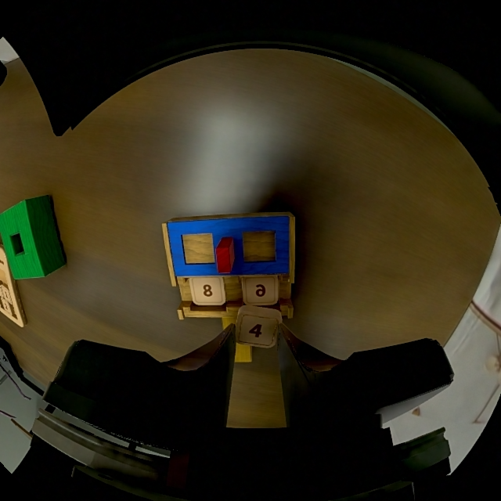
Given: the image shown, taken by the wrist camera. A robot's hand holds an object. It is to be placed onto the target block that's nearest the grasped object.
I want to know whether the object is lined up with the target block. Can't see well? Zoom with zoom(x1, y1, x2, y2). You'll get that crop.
zoom(180, 240, 300, 360)
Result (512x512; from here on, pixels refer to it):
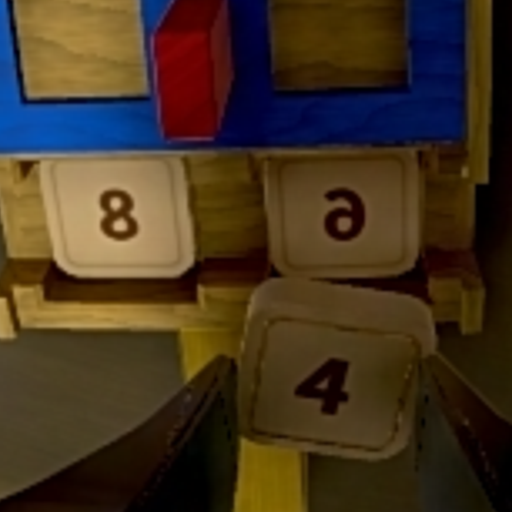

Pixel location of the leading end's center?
[330, 358]

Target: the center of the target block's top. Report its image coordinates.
[343, 214]

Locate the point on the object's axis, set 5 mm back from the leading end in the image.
[331, 377]

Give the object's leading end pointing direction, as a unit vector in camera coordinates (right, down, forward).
[0.02, -0.30, 0.95]

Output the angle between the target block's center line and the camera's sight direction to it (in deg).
28

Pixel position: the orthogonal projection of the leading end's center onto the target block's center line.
[346, 313]

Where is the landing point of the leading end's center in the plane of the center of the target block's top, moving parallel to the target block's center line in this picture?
[330, 254]

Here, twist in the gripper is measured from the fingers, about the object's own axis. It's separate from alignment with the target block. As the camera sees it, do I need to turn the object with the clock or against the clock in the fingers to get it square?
against

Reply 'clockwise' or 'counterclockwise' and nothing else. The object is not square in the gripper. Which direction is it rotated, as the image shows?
clockwise

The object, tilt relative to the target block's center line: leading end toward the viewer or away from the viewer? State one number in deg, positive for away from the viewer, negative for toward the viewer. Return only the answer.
1

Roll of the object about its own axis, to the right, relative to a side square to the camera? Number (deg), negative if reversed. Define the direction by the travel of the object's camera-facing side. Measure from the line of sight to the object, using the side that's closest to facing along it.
11

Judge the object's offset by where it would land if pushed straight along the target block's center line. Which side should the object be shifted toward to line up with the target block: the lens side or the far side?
the lens side

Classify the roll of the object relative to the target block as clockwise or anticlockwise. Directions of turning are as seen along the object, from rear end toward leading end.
clockwise

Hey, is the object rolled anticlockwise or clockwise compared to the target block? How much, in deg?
13° clockwise

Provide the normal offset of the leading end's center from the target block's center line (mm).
8.8
